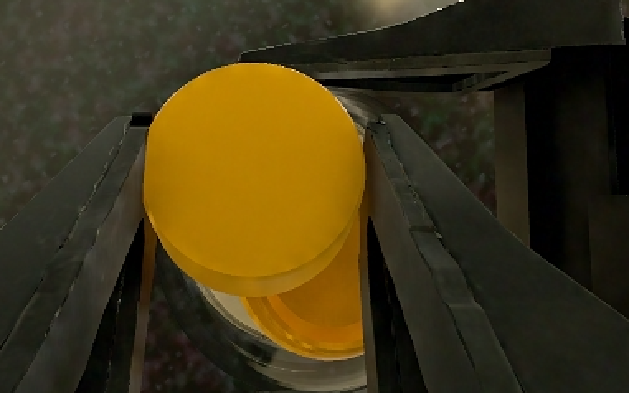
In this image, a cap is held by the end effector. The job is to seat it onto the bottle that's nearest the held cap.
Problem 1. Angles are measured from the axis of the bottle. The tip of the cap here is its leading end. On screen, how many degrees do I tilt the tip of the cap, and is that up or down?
15°, up
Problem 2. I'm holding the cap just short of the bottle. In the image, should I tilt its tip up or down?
Up
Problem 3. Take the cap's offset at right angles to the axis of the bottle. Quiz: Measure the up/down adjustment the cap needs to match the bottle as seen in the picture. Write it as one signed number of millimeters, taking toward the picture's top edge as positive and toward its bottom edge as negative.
-10.5 mm
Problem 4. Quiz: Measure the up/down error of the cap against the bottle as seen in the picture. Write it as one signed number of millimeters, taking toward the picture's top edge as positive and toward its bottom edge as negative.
+10.5 mm
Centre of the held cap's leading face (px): (253, 189)
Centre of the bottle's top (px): (335, 263)
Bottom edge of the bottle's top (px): (337, 355)
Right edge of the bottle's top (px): (422, 263)
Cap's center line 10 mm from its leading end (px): (252, 168)
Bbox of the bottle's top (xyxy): [250, 176, 421, 355]
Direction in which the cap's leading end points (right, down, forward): [-0.02, 0.45, 0.89]
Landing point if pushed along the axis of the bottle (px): (254, 189)
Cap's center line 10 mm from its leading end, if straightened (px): (252, 188)
